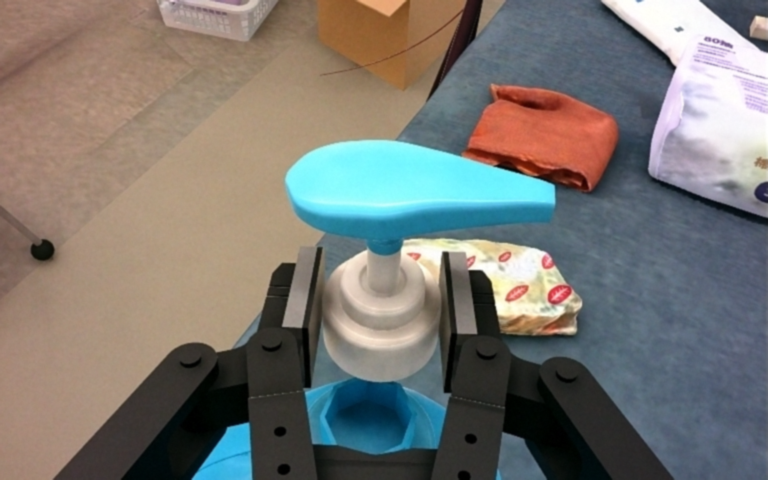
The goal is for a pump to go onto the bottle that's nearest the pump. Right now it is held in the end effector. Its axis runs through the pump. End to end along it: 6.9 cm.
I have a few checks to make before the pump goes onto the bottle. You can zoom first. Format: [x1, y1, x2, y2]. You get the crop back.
[170, 30, 620, 480]
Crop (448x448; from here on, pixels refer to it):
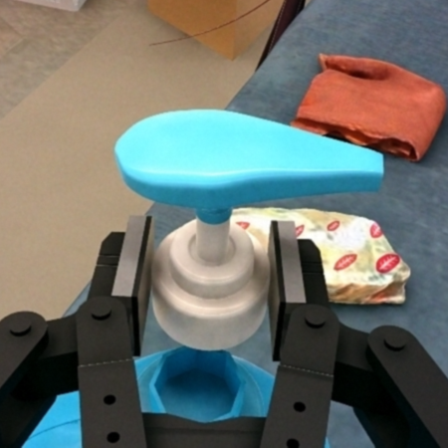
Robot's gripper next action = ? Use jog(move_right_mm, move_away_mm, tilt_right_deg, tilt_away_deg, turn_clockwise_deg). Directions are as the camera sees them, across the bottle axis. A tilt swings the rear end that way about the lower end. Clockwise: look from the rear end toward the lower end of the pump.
jog(-2.3, -20.3, 1, 0, 0)
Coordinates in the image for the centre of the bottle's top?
(197, 383)
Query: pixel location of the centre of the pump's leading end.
(209, 299)
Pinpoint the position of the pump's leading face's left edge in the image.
(152, 297)
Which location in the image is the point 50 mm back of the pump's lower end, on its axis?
(214, 192)
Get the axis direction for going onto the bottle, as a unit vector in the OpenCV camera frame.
[-0.04, 0.65, 0.76]
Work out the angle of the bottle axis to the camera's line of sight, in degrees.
26°
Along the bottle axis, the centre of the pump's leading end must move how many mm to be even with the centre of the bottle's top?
16.6 mm
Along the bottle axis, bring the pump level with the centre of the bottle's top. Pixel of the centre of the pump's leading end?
(208, 327)
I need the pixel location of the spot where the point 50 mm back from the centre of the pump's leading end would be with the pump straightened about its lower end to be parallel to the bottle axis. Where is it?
(216, 192)
